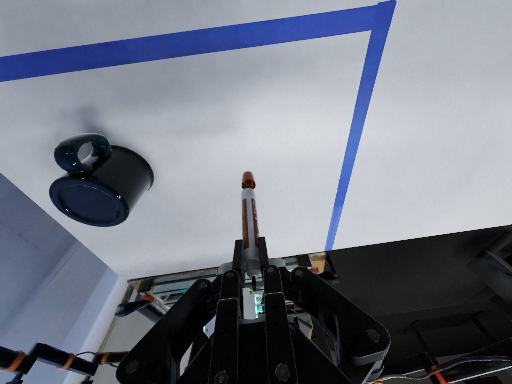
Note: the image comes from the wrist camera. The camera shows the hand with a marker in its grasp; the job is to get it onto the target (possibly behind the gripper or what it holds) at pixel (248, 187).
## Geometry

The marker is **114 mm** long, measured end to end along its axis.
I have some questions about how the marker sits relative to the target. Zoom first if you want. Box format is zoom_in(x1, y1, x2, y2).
zoom_in(200, 160, 300, 260)
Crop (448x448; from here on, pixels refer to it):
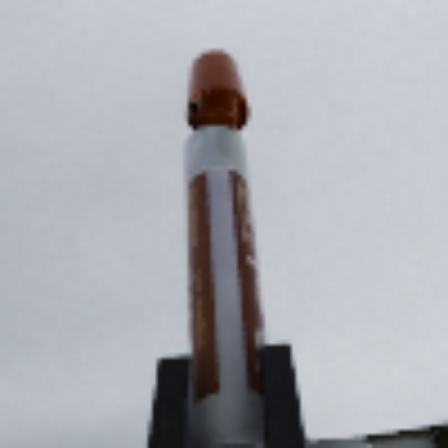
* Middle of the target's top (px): x=219, y=124
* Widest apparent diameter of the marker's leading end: 63 px
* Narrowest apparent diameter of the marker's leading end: 46 px
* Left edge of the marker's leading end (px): x=183, y=151
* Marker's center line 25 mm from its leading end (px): x=219, y=213
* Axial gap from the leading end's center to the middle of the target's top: 3.3 mm
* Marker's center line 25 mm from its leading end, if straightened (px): x=219, y=208
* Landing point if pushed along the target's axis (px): x=214, y=141
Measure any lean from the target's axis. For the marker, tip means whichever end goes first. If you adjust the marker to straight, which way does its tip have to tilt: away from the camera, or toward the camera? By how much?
Away from the camera, 4 degrees
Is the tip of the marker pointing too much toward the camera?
Yes
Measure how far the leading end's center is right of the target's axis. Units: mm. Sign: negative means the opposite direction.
-1.7
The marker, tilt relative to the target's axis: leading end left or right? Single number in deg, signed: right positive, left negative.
1
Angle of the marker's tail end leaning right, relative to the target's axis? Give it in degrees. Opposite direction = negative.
-1
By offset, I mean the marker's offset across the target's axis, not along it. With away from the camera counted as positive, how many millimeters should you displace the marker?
-5.6 mm
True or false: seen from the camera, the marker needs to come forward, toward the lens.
True
